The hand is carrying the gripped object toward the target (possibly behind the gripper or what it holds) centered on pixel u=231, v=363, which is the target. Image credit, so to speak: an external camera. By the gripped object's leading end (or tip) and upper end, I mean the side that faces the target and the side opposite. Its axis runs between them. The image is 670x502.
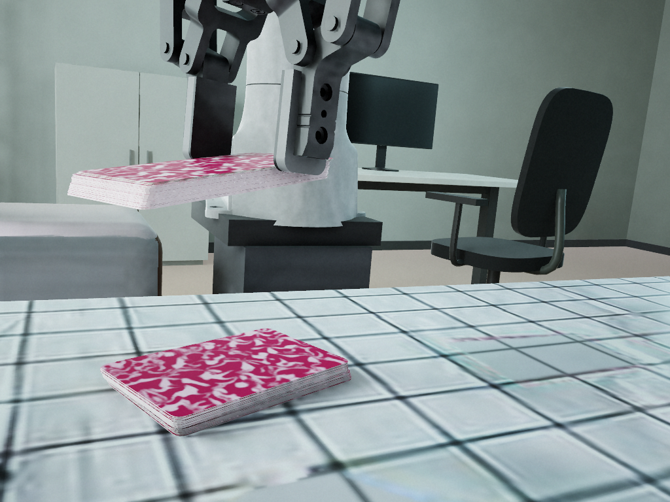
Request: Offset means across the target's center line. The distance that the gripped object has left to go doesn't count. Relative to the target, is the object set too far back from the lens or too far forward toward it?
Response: Too far back from the lens, 6 mm.

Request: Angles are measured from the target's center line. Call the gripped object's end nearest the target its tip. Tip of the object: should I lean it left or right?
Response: Left.

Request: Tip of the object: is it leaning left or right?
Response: Right.

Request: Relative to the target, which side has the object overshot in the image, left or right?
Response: Left

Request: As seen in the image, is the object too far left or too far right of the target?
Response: Too far left

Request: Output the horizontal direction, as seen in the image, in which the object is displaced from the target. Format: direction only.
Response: left

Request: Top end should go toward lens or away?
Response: away

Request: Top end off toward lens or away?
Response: toward
